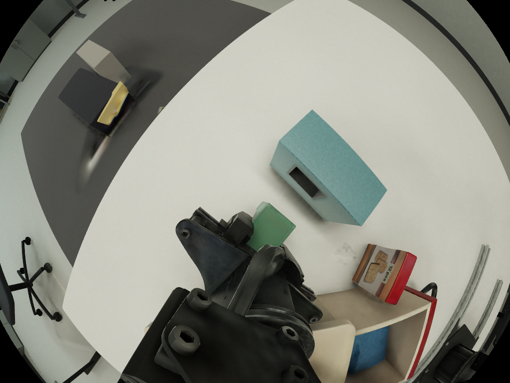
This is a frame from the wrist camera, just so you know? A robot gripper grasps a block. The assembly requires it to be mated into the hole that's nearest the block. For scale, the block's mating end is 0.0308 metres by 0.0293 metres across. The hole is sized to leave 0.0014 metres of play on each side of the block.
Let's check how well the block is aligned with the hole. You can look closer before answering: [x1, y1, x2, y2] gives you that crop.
[230, 140, 350, 260]
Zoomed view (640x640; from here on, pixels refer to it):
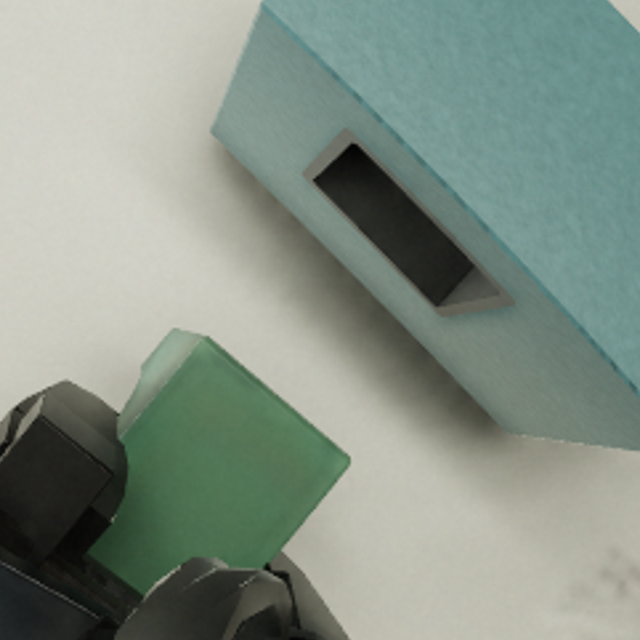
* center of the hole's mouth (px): (399, 232)
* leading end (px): (258, 388)
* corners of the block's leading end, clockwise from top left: (173, 324), (205, 332), (357, 461), (301, 433)
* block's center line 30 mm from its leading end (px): (135, 537)
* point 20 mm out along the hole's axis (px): (317, 319)
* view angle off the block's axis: 85.7 deg
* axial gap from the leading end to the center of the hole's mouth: 3.48 cm
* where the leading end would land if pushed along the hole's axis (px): (408, 231)
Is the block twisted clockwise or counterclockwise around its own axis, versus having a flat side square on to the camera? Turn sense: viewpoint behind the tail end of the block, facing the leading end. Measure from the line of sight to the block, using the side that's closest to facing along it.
clockwise
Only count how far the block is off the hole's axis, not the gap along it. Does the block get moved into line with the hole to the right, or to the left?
left
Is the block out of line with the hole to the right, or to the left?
right
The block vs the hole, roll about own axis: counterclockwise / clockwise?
clockwise
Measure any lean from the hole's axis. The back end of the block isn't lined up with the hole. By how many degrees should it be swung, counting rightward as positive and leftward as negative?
-5.2°
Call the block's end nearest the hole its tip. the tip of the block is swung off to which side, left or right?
left
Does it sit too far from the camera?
No.
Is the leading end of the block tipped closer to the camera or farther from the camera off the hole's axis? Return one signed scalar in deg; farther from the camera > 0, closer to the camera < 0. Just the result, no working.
-0.7
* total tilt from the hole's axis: 5.2 deg
